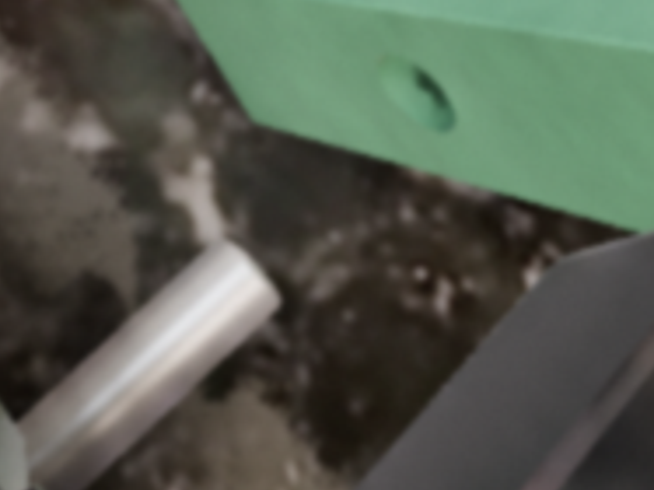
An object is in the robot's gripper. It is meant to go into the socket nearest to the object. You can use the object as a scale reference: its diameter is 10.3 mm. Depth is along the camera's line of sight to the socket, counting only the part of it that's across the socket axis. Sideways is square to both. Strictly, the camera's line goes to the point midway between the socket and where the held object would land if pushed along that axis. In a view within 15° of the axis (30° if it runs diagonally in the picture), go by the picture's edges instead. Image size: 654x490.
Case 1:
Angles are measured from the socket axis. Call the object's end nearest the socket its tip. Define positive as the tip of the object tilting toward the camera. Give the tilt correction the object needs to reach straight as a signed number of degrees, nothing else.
-8
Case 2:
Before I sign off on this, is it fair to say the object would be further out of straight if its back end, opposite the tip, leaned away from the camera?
Yes
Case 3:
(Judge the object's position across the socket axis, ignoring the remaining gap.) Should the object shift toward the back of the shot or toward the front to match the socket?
Toward the front
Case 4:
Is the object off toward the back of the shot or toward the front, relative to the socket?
Toward the back
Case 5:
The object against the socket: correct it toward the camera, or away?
toward the camera
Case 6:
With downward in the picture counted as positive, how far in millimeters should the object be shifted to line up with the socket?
-1.5 mm
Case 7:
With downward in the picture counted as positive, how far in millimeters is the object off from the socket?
+1.5 mm
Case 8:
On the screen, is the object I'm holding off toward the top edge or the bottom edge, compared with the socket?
bottom
